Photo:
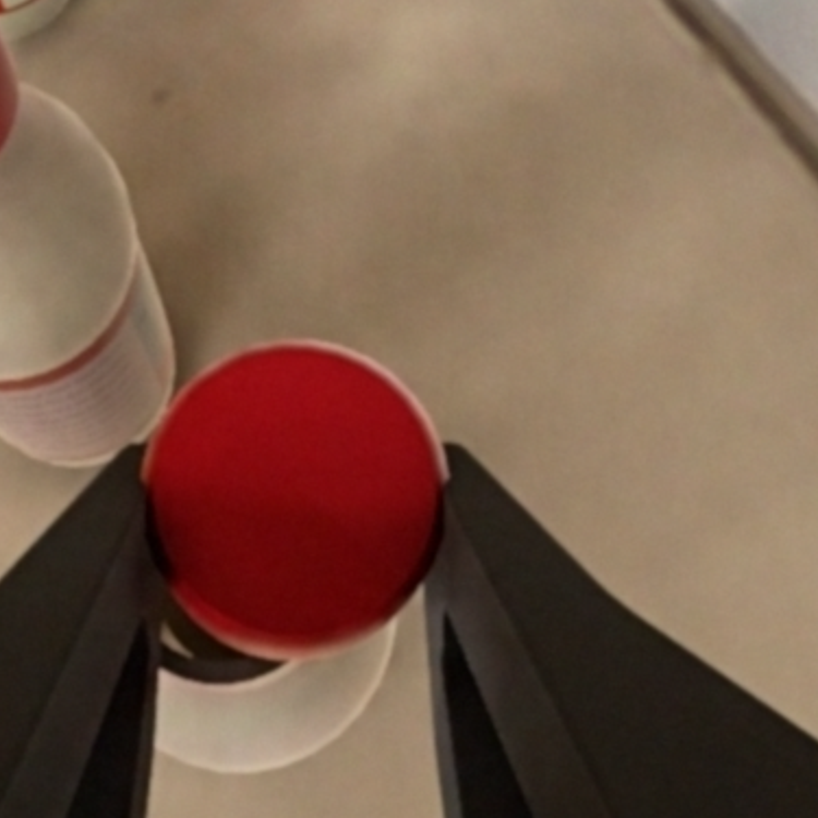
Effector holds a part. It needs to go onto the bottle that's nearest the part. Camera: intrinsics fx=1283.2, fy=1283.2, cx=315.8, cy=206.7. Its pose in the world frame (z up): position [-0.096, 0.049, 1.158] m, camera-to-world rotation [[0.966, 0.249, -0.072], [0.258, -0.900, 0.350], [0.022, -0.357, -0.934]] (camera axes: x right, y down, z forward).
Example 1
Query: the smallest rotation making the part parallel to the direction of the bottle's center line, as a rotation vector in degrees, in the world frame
[0, 0, 0]

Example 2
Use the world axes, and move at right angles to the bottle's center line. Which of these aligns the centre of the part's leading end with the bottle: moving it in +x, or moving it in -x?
-x

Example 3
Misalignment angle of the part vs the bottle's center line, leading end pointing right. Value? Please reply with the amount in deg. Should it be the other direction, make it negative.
0

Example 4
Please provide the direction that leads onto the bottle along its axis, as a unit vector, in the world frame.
[0.00, 0.00, -1.00]

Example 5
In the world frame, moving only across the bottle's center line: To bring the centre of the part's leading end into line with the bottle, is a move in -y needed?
Yes

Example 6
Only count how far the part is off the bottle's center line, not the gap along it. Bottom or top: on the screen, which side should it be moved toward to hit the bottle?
bottom

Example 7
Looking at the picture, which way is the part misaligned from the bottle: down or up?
Up

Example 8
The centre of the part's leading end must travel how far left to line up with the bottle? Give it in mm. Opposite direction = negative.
6.4

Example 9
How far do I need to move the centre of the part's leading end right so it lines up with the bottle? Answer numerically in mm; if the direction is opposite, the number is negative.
-6.4
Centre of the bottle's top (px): (222, 562)
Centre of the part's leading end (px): (294, 510)
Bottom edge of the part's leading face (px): (293, 661)
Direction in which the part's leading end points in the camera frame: [-0.02, 0.35, 0.94]
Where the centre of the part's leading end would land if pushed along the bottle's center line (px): (293, 518)
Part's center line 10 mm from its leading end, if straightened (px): (294, 493)
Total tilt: 0 degrees
